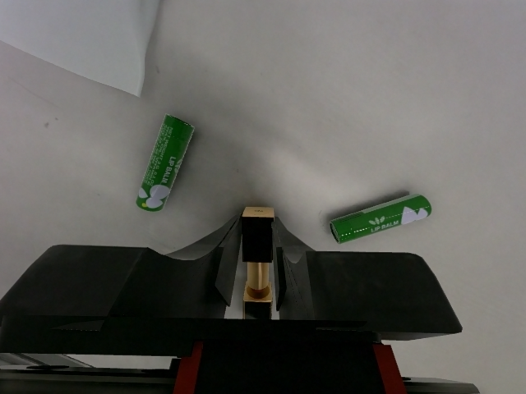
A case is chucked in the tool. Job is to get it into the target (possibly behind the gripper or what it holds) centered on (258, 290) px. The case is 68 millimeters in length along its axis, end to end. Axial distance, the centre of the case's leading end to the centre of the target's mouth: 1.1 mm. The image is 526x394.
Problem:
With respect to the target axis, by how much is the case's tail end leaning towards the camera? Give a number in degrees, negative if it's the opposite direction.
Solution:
1
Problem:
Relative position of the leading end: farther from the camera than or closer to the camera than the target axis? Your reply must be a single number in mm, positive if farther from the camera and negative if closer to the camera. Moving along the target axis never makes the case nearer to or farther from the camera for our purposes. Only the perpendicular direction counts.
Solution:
1.6
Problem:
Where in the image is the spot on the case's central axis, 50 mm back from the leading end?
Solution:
(258, 233)
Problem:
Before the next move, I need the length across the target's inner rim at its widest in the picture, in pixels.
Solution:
23 px
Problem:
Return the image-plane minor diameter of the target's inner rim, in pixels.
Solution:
17 px
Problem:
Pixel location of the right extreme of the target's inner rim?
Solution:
(269, 290)
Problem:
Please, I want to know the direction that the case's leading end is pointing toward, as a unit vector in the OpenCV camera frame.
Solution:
[-0.02, 0.97, 0.25]
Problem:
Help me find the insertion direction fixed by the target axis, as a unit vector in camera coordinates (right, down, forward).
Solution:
[-0.03, 0.97, 0.23]
